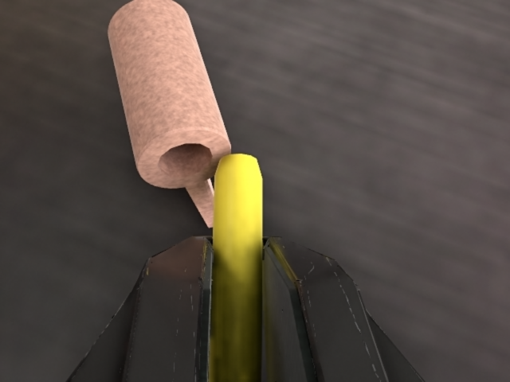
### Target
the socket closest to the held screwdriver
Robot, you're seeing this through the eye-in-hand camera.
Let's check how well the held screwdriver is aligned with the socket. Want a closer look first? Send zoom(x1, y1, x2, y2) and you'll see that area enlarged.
zoom(120, 60, 380, 320)
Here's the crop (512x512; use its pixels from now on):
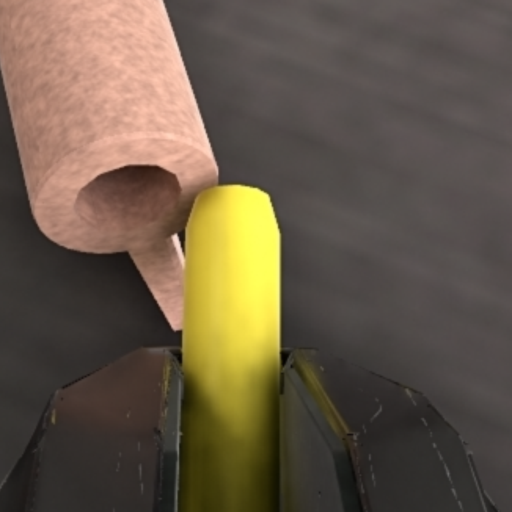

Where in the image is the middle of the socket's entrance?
[128, 199]

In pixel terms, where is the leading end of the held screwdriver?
[233, 199]

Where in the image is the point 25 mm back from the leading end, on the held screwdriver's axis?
[229, 480]

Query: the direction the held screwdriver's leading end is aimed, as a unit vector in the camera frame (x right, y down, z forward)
[0.00, -0.94, 0.34]

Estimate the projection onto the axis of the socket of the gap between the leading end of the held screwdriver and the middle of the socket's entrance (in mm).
1 mm

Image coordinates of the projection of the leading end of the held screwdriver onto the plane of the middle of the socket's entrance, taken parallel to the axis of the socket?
[229, 188]

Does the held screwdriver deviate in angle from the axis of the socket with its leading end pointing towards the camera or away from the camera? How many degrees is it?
Towards, 11°

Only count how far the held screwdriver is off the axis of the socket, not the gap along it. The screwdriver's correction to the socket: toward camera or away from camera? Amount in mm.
Toward camera, 3 mm.

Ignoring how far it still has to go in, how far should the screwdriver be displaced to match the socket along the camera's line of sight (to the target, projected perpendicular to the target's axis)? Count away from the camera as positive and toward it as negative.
-3 mm

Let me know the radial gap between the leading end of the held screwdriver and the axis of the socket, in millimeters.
9 mm
